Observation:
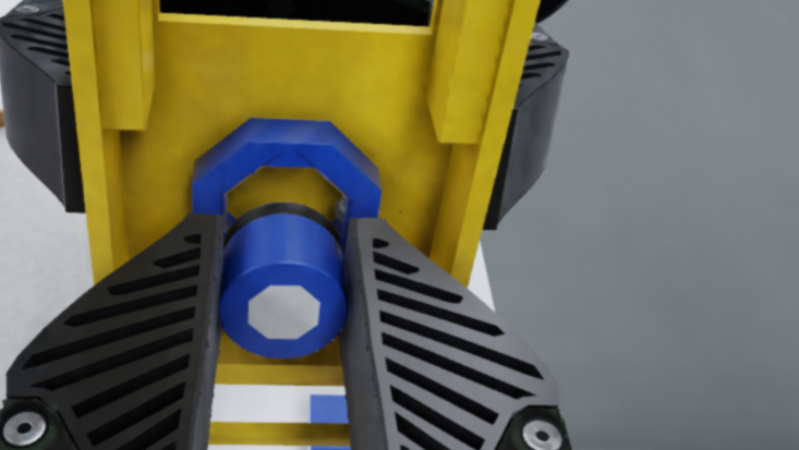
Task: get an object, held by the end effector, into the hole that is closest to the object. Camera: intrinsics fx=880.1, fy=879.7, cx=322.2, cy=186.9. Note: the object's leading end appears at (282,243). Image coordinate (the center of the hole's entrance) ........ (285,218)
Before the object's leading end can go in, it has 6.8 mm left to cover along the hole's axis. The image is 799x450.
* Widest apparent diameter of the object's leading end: 111 px
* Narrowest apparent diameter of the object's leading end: 88 px
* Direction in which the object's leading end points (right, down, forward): [-0.05, -0.55, 0.83]
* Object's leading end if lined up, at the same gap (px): (285,242)
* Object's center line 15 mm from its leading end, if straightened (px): (283,300)
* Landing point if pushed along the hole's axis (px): (281,220)

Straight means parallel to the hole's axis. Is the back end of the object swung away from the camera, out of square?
No

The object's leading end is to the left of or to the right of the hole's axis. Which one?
Left

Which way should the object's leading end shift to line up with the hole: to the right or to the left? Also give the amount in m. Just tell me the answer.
Right, 0.001 m
